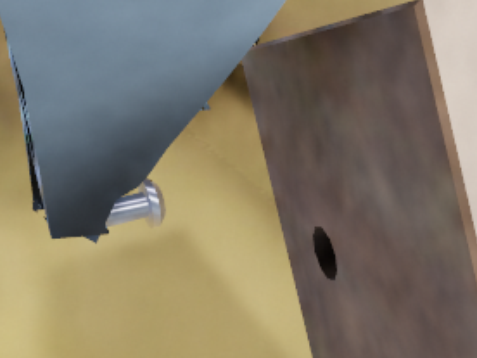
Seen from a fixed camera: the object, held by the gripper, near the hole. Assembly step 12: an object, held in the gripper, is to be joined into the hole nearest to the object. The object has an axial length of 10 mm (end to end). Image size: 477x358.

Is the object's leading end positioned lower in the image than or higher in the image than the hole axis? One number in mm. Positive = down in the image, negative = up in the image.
-10.4
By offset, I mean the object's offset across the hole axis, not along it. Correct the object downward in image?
Yes
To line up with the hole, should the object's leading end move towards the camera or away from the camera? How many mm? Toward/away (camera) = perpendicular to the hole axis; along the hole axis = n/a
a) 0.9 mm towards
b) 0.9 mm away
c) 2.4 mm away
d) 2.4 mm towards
a
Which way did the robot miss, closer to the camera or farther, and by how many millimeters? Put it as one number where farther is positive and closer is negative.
+0.9 mm
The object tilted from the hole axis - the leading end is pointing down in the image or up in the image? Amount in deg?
down, 1°
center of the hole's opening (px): (324, 253)
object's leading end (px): (161, 200)
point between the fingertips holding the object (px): (132, 223)
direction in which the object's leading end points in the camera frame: [0.86, -0.21, 0.46]
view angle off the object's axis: 77°
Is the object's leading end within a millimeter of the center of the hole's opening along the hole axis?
no
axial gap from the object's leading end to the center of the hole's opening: 15.6 mm
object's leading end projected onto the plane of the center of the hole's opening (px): (296, 163)
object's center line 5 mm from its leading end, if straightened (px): (115, 212)
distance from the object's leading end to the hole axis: 10.5 mm
